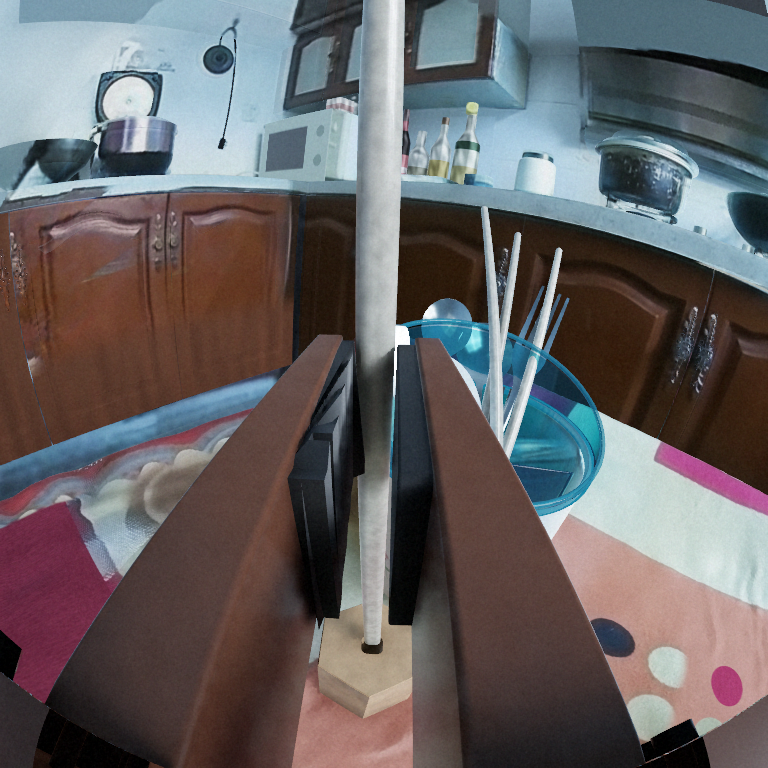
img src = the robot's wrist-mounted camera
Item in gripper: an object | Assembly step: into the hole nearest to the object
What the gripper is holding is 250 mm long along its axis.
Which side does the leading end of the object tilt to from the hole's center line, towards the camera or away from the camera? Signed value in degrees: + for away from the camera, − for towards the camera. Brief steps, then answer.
Leading end at (372, 638)
50 mm back along its center line: (372, 588)
If it were straight, that would be at (385, 575)
The difference has a component of 14.3 px towards the camera
At about 2.43 px/mm, that's 14.3 / 2.43 = 5.9 mm
Its tail end leans asin(5.9 / 50) = 7° that way, so its leading end points away from the camera
Answer: +7
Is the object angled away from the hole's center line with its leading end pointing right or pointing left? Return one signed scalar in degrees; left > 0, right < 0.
-4
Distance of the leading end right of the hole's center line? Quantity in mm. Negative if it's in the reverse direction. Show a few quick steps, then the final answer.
Leading end at (372, 638), hole at (372, 644)
Gap along the axis ≈ 5.6 mm
Pushed straight in, it lands at (371, 643)
Its miss has a component of 1.1 px left
Scale that way ≈ 2.3 px/mm
Offset = 1.1 / 2.3 = 0.5 mm
Answer: -0.5
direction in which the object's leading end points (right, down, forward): [-0.03, 0.85, 0.52]
